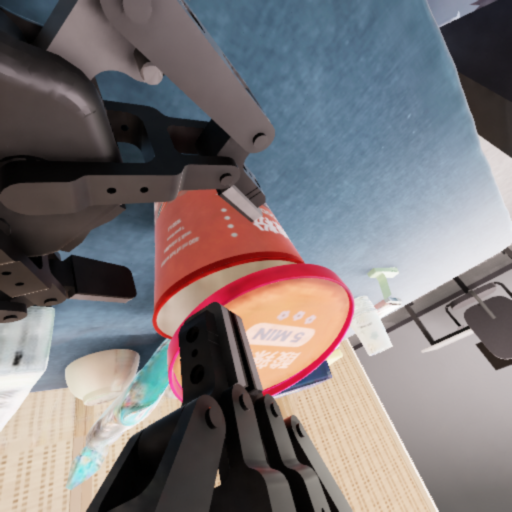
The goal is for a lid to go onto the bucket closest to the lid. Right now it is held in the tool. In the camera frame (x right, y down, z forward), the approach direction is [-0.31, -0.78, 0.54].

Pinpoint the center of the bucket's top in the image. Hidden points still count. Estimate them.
(238,307)

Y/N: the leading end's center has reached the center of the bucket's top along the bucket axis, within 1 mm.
no

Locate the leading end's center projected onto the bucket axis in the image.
(248,340)

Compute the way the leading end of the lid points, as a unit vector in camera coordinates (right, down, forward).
[-0.34, -0.61, 0.72]

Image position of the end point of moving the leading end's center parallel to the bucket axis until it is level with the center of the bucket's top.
(252,303)

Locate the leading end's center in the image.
(263,334)

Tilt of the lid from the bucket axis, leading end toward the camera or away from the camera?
away

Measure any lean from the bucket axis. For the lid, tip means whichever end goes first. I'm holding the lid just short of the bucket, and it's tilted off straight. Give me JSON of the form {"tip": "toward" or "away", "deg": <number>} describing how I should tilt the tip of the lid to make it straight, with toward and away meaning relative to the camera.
{"tip": "toward", "deg": 14}

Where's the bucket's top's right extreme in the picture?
(313,281)

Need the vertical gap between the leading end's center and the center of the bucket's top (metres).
0.024 m

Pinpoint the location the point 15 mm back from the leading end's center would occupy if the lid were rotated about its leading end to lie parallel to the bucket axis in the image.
(271,357)

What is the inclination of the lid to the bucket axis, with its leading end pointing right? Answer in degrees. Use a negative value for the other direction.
-3

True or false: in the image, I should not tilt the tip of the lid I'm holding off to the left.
True

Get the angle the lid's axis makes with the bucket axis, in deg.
14 degrees
